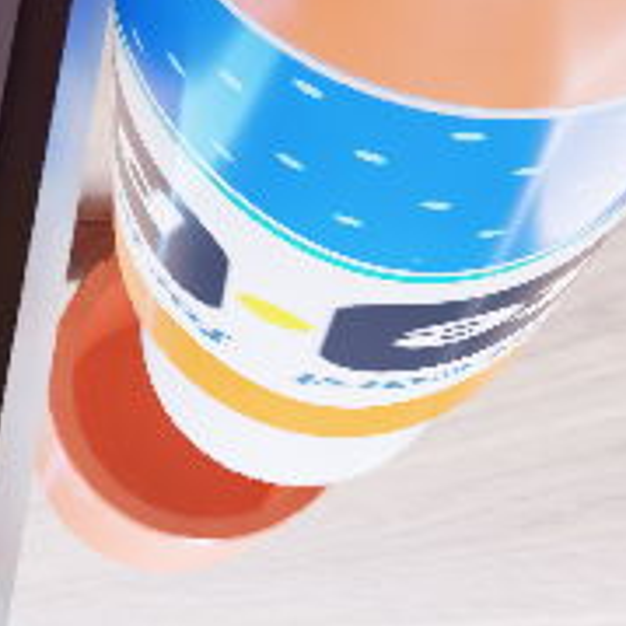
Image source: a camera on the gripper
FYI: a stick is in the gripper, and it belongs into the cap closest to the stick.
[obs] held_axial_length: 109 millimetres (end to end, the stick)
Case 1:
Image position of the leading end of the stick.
[300, 326]

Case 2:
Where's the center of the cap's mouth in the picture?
[208, 380]

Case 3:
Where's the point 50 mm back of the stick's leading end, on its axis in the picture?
[367, 129]

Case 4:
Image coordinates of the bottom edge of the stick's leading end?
[301, 485]

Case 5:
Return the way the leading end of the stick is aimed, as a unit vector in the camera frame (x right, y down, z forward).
[-0.03, 0.26, 0.96]

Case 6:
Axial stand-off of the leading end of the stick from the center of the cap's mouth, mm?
Hard to tell from nearly end-on: probably 19 to 41 mm. A side view would help.

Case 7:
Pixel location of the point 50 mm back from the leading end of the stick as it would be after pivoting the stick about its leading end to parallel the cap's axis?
[446, 158]

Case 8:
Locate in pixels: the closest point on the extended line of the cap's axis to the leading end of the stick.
[265, 305]

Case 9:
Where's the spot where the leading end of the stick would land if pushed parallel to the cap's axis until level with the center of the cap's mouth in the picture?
[237, 398]

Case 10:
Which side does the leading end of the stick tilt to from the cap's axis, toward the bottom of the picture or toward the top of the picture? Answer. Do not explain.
Down

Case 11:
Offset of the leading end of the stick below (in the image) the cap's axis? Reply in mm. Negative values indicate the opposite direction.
1.4

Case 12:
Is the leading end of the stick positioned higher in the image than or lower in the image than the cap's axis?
Lower

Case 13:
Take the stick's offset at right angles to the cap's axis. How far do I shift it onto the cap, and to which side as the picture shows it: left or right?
2.3 mm to the left

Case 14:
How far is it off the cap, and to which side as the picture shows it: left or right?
2.3 mm to the right

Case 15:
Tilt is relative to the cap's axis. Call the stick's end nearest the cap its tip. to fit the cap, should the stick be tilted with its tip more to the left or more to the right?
left

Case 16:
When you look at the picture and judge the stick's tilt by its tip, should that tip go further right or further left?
The tip should go further left.
